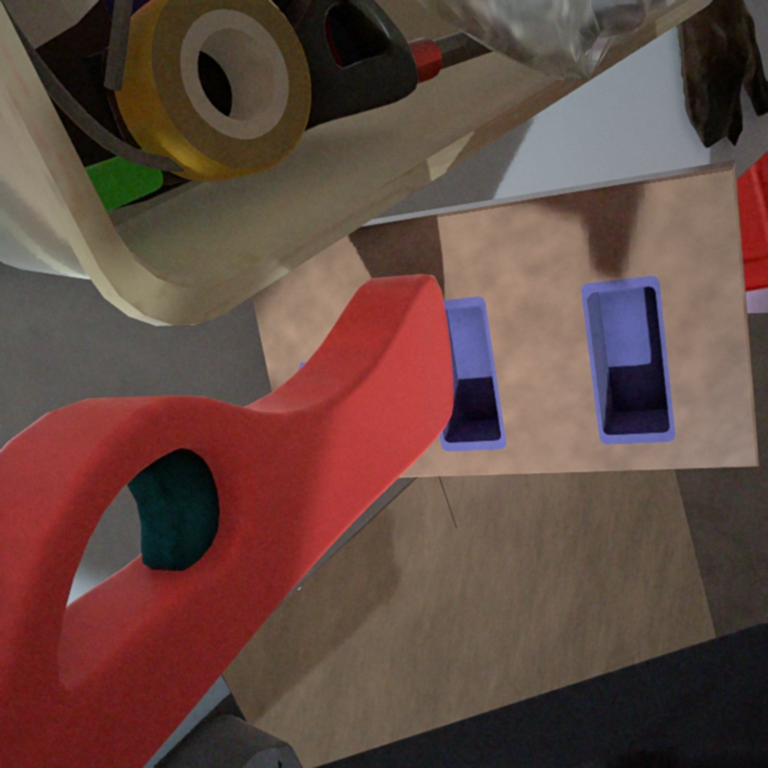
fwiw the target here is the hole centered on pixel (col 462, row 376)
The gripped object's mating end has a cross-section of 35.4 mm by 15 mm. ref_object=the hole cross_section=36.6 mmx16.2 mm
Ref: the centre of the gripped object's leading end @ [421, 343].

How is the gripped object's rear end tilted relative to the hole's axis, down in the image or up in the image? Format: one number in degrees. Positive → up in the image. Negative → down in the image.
0
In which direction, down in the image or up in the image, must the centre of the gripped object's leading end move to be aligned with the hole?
Down
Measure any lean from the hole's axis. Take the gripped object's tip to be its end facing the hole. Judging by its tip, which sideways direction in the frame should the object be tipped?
Right
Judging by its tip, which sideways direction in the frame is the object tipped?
Left
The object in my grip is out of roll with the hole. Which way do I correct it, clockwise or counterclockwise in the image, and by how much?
Counterclockwise, by 3°.
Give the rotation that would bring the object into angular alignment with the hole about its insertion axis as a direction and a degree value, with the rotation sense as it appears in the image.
anticlockwise 3 deg
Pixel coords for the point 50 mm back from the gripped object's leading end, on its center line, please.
[337, 408]
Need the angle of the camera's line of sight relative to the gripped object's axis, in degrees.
23°
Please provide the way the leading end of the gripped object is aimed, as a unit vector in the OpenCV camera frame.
[0.34, -0.28, 0.90]
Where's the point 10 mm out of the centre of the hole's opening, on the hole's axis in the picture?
[451, 386]
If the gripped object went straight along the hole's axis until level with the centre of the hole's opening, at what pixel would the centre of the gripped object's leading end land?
[453, 320]
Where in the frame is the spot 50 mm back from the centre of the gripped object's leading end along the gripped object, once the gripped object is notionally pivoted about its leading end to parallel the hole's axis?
[330, 405]
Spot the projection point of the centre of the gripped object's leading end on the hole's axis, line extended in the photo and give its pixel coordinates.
[431, 404]
